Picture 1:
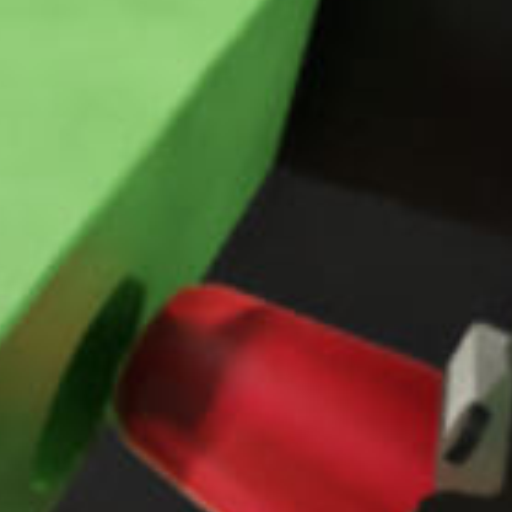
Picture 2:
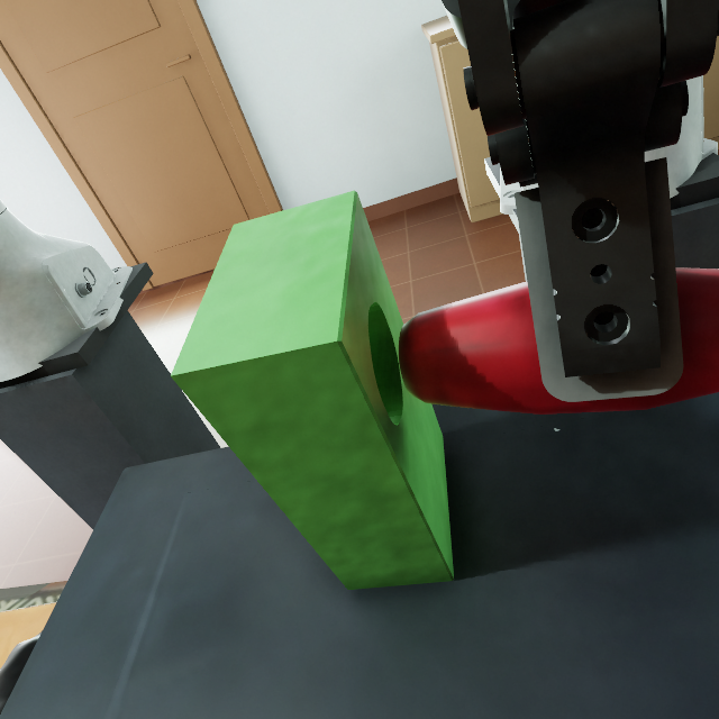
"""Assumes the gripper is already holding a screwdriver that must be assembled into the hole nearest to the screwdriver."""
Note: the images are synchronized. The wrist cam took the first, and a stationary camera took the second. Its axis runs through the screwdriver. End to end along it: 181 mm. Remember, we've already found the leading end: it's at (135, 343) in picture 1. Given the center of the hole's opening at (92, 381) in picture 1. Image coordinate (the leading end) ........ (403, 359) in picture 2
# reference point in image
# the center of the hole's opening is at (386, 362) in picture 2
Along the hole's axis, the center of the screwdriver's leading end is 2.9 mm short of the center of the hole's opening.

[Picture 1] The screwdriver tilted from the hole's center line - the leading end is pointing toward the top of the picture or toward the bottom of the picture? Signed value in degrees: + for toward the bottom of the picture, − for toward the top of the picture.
-6

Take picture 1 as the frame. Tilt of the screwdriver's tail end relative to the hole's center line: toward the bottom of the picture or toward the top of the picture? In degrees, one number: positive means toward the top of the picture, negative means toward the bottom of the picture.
-6

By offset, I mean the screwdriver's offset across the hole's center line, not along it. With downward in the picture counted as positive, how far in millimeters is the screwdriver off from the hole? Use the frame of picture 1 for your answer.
-6.1 mm

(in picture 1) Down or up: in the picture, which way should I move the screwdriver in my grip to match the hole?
down

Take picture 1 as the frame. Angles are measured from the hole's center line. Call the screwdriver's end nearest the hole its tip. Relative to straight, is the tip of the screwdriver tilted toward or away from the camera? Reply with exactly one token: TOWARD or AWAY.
TOWARD
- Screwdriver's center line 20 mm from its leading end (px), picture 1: (288, 432)
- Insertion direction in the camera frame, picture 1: [-0.91, -0.37, 0.21]
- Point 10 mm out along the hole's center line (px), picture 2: (430, 354)
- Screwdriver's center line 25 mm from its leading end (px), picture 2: (513, 349)
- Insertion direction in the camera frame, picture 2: [-0.95, 0.19, 0.25]
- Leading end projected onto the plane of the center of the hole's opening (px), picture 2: (392, 362)
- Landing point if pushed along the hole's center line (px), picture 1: (113, 332)
